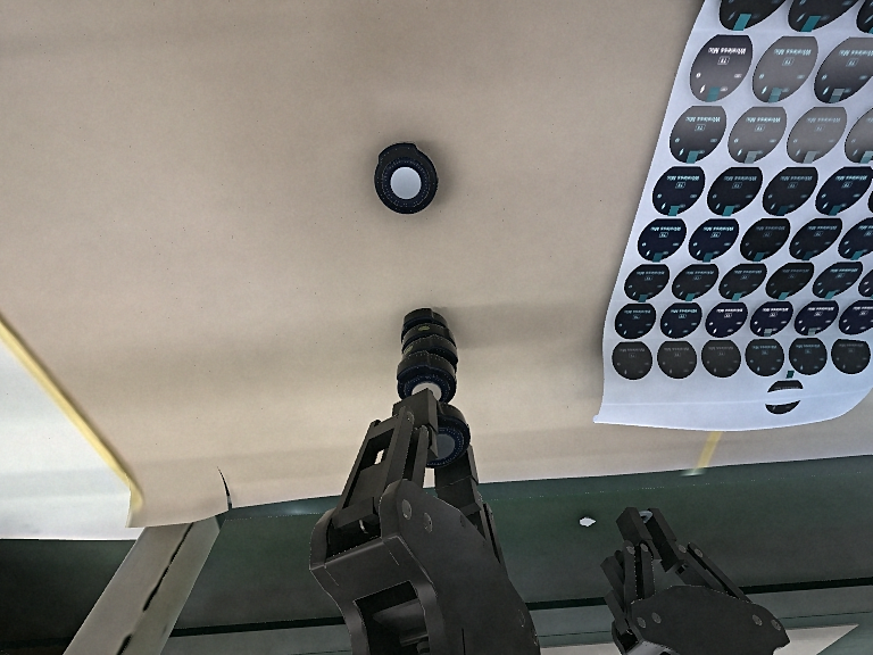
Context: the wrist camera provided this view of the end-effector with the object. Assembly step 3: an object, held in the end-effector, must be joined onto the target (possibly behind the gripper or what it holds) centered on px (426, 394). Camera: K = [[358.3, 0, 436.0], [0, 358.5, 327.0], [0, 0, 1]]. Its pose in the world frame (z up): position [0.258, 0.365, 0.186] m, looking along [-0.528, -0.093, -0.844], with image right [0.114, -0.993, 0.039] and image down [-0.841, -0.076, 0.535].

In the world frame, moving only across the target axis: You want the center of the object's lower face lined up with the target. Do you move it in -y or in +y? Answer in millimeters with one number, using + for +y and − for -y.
+3.4
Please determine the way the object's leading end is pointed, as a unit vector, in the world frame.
[-0.15, 0.12, -0.98]
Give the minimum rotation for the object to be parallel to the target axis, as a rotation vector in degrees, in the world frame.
[-7, -9, 0]
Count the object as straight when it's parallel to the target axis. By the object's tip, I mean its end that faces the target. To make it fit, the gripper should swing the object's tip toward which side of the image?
Right
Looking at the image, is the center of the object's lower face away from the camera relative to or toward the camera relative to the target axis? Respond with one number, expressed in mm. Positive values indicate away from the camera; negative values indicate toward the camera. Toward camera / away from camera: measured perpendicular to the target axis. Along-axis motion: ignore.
+6.3
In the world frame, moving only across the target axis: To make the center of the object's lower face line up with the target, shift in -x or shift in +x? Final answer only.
+x
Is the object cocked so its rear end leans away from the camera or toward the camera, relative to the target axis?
Toward
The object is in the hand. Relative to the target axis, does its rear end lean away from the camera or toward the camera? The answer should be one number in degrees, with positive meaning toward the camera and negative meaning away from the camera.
+8
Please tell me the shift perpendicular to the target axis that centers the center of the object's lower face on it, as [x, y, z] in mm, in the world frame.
[5.9, 3.4, 0.0]
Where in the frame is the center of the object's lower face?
[433, 427]
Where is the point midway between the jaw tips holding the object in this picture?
[434, 430]
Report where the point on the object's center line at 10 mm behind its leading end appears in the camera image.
[437, 442]
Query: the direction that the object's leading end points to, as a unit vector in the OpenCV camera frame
[-0.17, -0.41, 0.90]
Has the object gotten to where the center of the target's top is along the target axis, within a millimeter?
No
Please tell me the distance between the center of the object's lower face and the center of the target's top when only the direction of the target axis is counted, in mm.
14.8 mm
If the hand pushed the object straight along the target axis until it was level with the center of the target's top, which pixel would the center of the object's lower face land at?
[432, 403]
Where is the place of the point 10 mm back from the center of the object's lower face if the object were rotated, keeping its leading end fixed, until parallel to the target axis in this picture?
[434, 444]
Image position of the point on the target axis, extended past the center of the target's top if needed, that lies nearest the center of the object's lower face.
[427, 417]
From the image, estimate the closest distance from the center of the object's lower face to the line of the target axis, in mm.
6.8 mm
